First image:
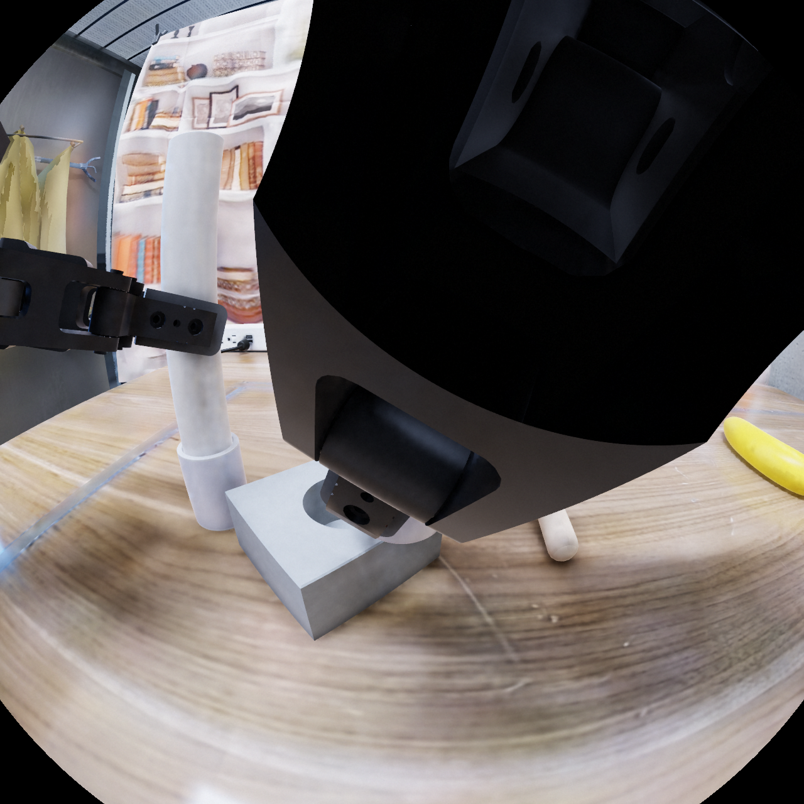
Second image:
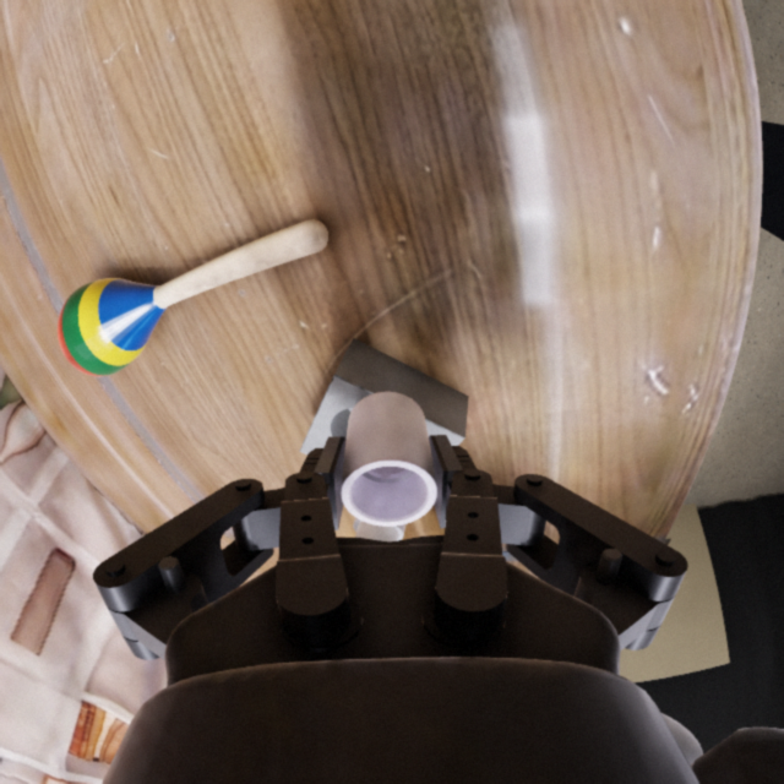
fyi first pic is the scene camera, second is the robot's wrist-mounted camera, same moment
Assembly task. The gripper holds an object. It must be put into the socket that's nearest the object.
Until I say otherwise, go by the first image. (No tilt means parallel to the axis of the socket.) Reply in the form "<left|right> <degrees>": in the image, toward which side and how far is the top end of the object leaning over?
right 3

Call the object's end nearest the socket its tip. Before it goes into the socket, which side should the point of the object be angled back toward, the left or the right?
It should be angled back toward the right.

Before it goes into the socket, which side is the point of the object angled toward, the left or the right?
It's angled toward the left.

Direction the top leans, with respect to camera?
Toward the camera.

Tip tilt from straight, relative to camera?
16° away from the camera.

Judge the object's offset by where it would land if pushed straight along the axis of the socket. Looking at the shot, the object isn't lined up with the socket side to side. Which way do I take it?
Left

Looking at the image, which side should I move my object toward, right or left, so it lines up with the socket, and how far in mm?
Left, 18.2 mm

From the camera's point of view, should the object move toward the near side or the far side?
Toward the far side.

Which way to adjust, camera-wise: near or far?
Far.
